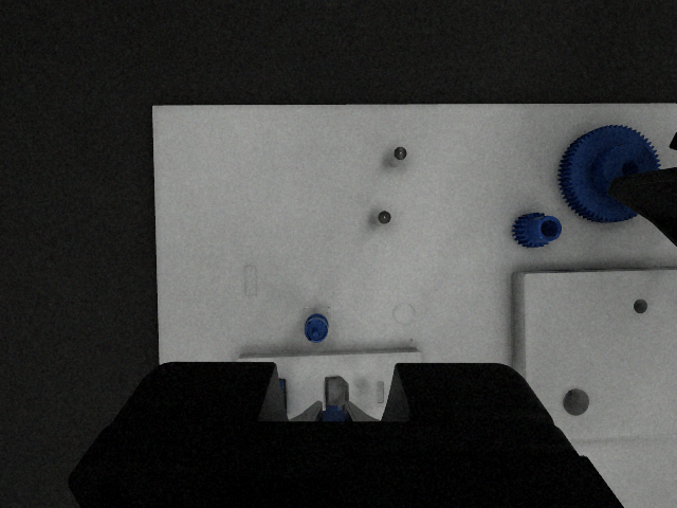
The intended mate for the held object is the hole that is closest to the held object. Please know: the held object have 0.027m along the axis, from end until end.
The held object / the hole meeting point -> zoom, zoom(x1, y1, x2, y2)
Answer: zoom(240, 360, 350, 470)
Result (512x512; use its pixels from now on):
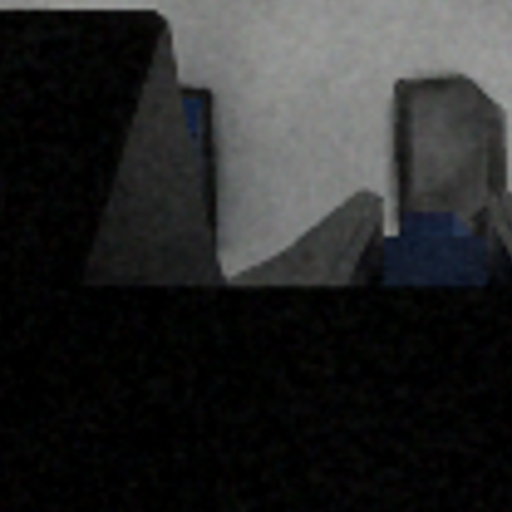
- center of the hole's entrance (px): [451, 163]
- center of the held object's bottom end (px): [437, 286]
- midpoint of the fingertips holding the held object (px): [427, 227]
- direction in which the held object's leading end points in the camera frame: [-0.02, 0.02, 1.00]
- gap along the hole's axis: 30.9 mm
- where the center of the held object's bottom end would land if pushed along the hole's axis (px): [431, 163]
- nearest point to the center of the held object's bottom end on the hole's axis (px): [461, 286]

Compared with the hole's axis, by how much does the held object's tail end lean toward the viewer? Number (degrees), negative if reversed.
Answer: 2

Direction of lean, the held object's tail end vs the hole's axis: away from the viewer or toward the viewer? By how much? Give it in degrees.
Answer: toward, 2°
